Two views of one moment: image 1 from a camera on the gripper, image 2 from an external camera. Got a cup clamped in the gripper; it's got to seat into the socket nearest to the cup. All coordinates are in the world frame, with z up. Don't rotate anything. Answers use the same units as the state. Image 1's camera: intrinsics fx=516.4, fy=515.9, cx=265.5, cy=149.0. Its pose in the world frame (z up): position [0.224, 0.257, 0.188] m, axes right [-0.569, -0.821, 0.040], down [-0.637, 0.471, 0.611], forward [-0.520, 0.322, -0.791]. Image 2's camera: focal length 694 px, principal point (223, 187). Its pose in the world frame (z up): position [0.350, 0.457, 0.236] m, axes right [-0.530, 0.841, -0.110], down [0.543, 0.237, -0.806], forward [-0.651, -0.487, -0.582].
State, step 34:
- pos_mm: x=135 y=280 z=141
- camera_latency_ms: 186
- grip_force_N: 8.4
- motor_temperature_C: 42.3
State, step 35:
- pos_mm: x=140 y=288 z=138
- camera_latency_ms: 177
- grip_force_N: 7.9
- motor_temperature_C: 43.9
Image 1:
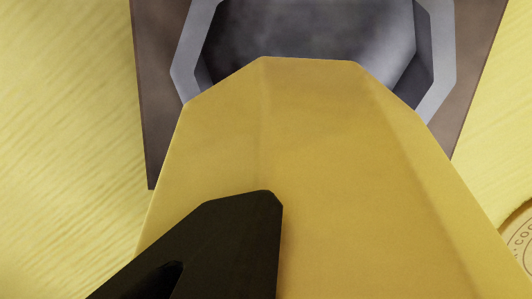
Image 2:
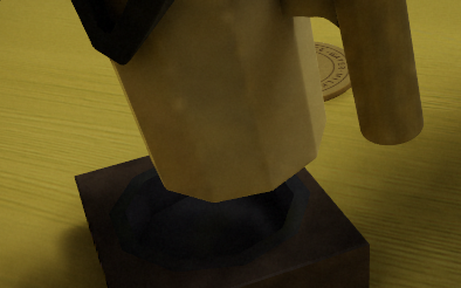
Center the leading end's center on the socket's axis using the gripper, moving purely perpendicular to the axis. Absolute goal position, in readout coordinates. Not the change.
x=147 y=272 z=138
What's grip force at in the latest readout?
7.9 N
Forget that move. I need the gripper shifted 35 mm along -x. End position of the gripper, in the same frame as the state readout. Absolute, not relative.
x=105 y=288 z=138
